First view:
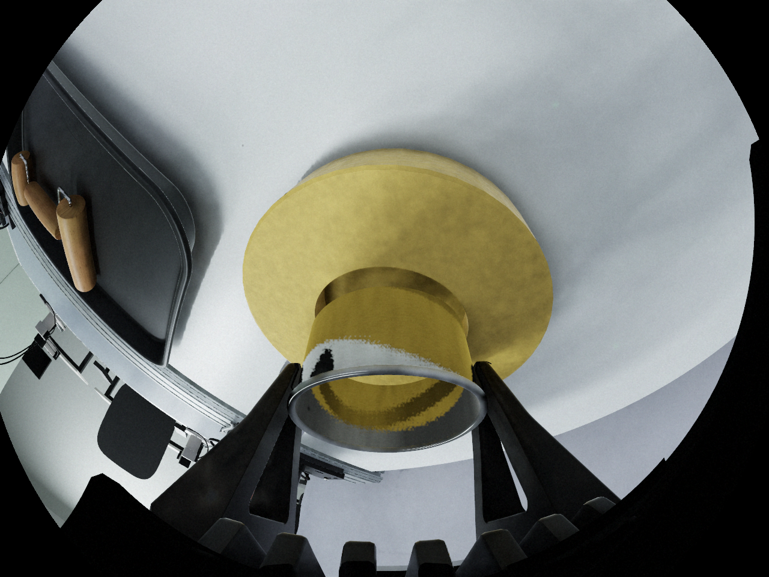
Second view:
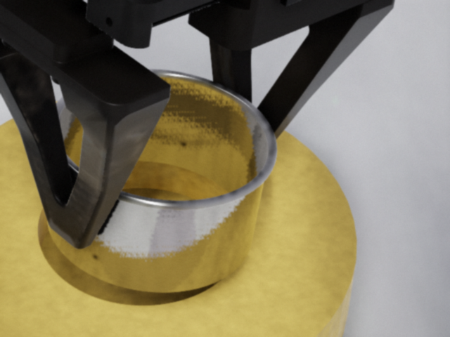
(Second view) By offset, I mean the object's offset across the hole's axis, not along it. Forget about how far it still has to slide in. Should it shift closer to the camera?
No
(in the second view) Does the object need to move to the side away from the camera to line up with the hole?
Yes
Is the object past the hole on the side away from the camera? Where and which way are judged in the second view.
No
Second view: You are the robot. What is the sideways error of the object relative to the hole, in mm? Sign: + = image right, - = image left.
+2.6 mm
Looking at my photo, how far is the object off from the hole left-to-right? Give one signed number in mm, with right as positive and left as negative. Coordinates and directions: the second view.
+2.6 mm
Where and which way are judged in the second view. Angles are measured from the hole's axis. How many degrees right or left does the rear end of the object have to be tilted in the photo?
5° left.
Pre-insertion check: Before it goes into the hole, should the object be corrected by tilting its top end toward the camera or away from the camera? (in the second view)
Its top end should be tilted 6° toward the camera.
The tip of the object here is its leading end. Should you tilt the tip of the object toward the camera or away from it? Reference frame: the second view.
away
